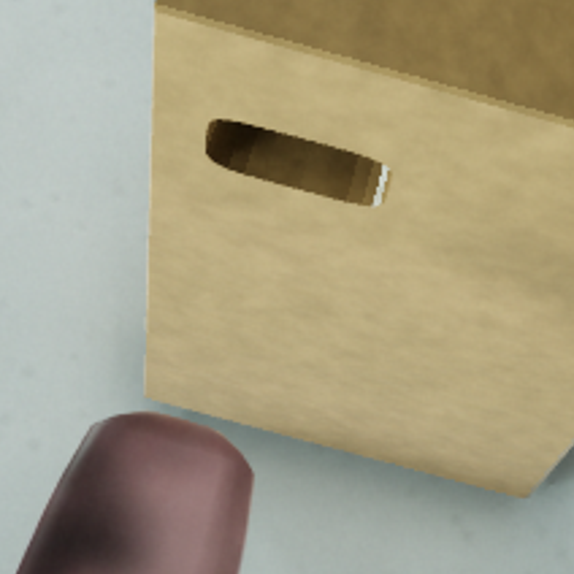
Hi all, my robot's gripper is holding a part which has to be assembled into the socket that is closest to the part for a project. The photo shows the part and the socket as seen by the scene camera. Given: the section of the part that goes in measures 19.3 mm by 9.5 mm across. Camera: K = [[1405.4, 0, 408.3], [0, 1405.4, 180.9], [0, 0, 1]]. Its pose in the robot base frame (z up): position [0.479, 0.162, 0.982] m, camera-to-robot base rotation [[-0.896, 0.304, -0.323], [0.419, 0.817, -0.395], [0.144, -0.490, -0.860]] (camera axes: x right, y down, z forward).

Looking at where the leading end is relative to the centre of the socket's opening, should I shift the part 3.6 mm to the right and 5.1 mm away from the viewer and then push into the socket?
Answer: Yes. It's already straight, so go ahead.

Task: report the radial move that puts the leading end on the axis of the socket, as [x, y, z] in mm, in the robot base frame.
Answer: [-2.5, 1.9, -5.4]

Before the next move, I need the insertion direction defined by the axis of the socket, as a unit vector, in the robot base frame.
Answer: [-0.60, -0.80, 0.00]

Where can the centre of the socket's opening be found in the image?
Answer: (297, 164)

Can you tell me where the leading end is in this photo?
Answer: (179, 428)

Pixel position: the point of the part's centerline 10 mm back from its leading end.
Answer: (146, 530)

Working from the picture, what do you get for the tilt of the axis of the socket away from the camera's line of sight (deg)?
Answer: 60

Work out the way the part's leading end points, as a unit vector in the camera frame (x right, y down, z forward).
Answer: [0.21, -0.83, 0.52]

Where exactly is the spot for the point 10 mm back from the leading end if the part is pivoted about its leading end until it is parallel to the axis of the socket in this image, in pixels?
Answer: (147, 530)
